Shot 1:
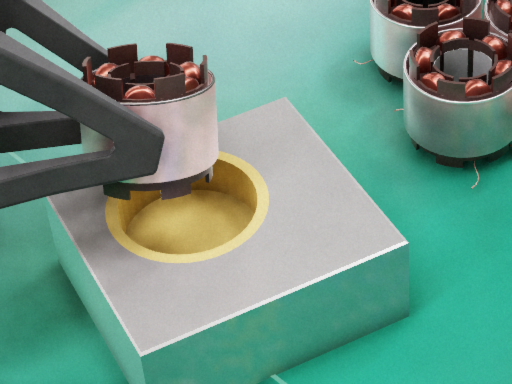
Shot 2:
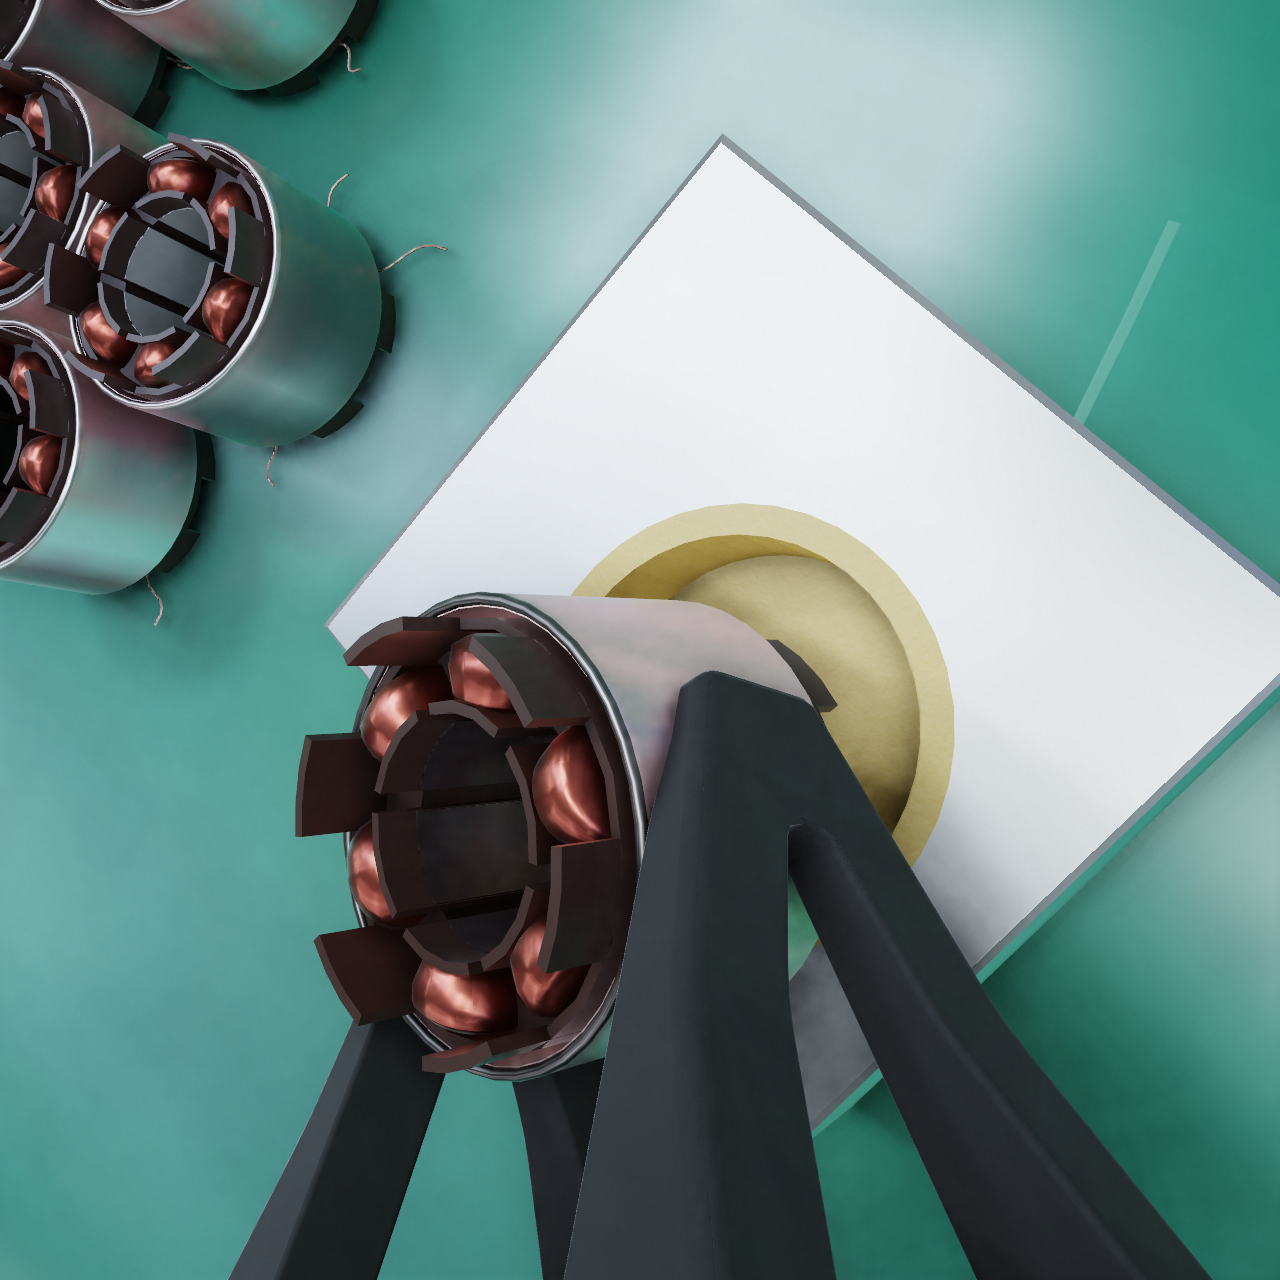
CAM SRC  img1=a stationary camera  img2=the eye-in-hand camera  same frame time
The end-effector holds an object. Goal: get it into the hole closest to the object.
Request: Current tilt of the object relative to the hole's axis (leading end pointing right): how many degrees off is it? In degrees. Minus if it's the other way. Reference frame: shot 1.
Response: -5
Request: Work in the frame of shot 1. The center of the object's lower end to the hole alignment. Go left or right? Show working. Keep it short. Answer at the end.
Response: Leading end at [152, 177], hole at [186, 203]
Gap along the axis ≈ 14.5 mm
Pushed straight in, it lands at [157, 208]
Its miss has a component of 29.9 px left
Scale that way ≈ 2.92 px/mm
Offset = 29.9 / 2.92 = 10.2 mm
Answer: Right
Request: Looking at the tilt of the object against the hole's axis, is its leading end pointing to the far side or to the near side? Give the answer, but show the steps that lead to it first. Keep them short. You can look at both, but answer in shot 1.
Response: Leading end at [152, 177]
30 mm back along its center line: [146, 92]
If it were straight, that would be at [140, 109]
The difference has a component of 19.9 px to the far side
At about 1.95 px/mm, that's 19.9 / 1.95 = 10.2 mm
Its tail end leans asin(10.2 / 30) = 20° that way, so its leading end points to the near side
Answer: Near side
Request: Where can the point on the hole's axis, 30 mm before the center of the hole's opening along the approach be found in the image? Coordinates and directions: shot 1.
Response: [177, 137]
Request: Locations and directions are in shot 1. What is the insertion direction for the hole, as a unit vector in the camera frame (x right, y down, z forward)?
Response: [0.07, 0.72, 0.68]
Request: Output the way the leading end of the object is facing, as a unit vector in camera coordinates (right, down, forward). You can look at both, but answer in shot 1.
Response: [0.03, 0.92, 0.39]
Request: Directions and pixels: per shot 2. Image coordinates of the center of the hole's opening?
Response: [725, 728]
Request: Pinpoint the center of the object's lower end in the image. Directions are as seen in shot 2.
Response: [716, 804]
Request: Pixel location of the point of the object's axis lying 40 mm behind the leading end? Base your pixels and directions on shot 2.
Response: [421, 839]
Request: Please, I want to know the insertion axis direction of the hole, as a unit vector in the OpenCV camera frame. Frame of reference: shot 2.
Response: [0.42, 0.10, 0.90]
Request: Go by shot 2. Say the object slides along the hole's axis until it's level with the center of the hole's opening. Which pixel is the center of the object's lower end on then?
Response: [760, 802]
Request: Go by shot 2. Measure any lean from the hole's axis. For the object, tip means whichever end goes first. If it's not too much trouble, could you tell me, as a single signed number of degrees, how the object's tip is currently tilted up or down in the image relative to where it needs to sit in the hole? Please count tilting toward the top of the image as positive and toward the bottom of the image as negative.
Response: +5°
